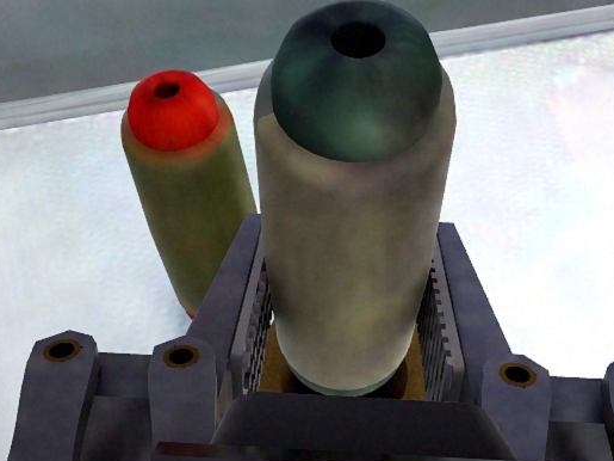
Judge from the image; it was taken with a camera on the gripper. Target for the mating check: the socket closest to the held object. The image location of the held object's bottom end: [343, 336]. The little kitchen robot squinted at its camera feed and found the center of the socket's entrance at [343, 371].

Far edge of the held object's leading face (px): [344, 281]
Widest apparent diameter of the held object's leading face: 124 px
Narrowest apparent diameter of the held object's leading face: 115 px
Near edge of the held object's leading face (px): [342, 397]
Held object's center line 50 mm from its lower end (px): [347, 256]
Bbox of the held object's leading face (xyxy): [281, 281, 405, 397]
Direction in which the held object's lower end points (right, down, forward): [0.02, 0.44, 0.90]
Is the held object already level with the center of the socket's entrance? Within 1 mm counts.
No
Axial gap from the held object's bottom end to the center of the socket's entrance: 15.9 mm
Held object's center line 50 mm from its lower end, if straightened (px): [345, 240]
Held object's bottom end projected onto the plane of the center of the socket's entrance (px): [343, 359]
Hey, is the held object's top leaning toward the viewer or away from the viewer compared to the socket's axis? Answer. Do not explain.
Toward
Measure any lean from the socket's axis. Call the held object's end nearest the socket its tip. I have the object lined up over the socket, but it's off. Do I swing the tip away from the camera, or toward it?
Toward the camera.
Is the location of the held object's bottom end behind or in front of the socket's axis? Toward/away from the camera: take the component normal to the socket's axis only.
Behind
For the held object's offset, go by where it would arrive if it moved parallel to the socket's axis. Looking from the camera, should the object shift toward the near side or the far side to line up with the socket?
Near side
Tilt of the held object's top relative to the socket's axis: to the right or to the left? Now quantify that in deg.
Right, 1 degree
